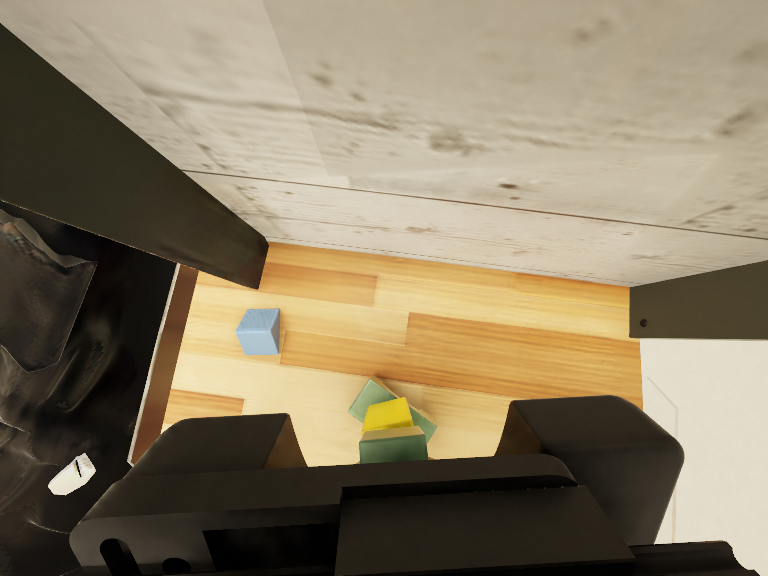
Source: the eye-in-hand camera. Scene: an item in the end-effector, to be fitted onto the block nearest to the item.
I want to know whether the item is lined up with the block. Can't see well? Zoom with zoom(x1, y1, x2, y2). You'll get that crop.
zoom(330, 360, 470, 500)
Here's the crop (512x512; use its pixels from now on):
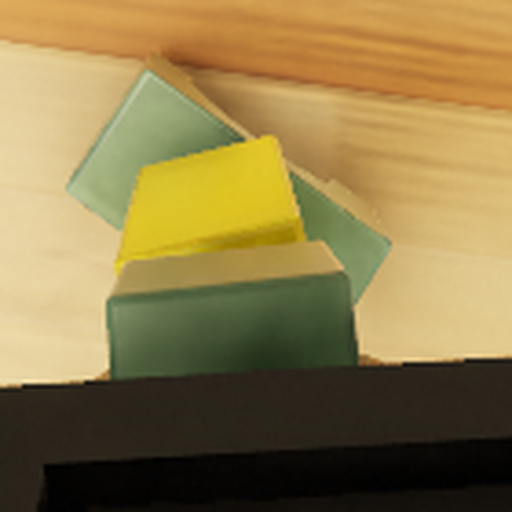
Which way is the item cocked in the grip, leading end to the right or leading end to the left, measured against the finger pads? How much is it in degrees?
0°
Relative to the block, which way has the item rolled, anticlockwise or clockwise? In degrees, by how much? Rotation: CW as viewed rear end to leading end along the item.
Clockwise, 8°
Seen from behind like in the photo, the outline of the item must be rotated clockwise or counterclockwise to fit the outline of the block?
counterclockwise
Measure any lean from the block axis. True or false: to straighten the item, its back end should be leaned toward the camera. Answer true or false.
false
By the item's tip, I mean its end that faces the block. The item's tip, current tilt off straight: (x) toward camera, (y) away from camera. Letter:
y
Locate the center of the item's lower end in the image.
(234, 363)
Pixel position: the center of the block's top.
(228, 339)
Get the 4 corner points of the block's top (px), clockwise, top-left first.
(111, 261), (299, 215), (348, 418), (155, 467)
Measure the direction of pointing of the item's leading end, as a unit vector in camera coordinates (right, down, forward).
[0.01, 0.30, 0.95]
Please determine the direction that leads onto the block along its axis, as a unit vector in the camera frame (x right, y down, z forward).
[0.01, 0.15, 0.99]
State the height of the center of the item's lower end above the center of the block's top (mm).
7.7 mm
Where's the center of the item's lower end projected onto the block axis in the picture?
(229, 360)
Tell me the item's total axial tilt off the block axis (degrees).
9°
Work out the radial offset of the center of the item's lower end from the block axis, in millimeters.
0.8 mm
